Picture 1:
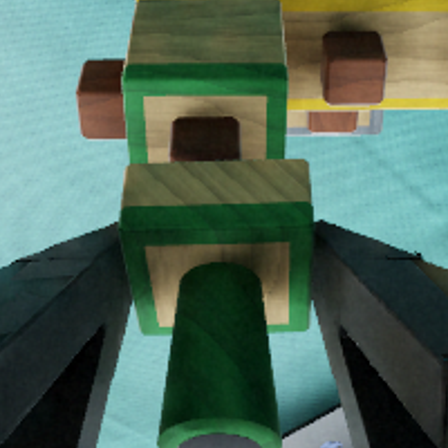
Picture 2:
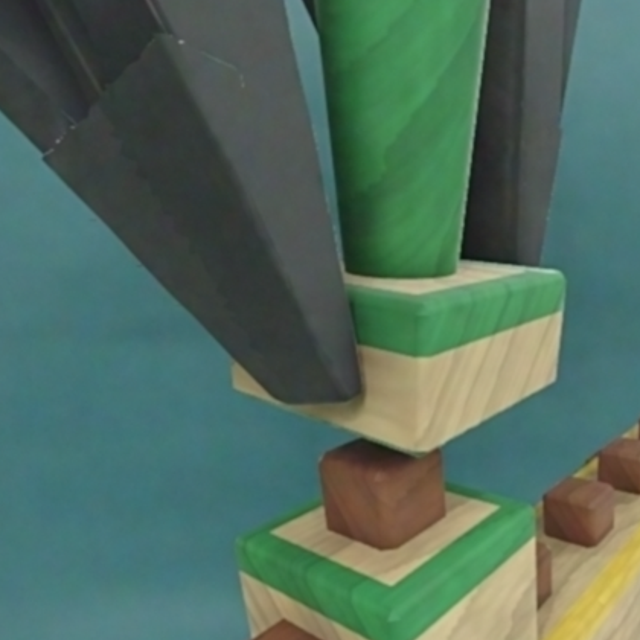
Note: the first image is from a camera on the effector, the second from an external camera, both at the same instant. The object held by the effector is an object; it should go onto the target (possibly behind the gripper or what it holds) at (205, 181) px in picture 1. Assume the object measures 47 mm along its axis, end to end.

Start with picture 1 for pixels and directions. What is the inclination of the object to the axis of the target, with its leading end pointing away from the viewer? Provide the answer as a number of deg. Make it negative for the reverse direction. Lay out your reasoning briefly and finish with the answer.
If it were straight, the object would be seen about 42° from end-on
It's seen about 49° from end-on
Its back end leans 49 - 42 = 7° away from the viewer, so its leading end points toward the viewer
Final answer: -7
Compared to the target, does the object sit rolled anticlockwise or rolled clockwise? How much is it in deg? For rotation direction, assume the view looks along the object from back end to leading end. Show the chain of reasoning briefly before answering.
Across its leading end, its midline runs from [134, 219] to [307, 214]
Matched to the target, that would run from [134, 217] to [307, 216]
So it's rolled about 2° anticlockwise
Final answer: 2° anticlockwise
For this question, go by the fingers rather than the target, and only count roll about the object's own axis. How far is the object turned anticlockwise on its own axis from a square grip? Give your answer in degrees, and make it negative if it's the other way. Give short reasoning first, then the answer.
Across its leading end, its midline runs from [134, 219] to [307, 214]
Square in the fingers, that would run from [134, 217] to [307, 216]
So it's rolled about 2° anticlockwise
Final answer: 2
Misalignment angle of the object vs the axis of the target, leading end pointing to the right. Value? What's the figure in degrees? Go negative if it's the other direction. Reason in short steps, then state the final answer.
Leading end at [220, 217]
30 mm back along its center line: [220, 357]
If it were straight, that would be at [220, 344]
The difference has a component of 0.4 px to the right
At about 6.28 px/mm, that's 0.4 / 6.28 = 0.1 mm
Its back end leans asin(0.1 / 30) = 0° that way
Final answer: 0
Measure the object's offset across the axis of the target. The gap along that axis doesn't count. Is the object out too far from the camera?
Yes
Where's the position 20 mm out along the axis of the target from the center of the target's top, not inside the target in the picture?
[203, 257]
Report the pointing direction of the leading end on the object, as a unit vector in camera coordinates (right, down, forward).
[-0.02, -0.68, 0.73]
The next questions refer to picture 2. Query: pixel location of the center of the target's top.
[379, 446]
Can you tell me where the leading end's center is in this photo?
[400, 389]
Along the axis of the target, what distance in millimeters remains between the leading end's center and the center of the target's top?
7.6 mm
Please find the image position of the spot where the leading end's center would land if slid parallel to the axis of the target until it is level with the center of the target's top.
[404, 442]
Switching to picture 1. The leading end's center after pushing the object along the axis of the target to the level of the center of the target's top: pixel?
[221, 189]
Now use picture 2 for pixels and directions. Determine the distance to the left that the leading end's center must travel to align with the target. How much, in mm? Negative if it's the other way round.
3.6
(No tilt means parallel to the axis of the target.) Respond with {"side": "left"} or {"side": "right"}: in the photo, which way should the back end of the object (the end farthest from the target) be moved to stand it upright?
{"side": "left"}
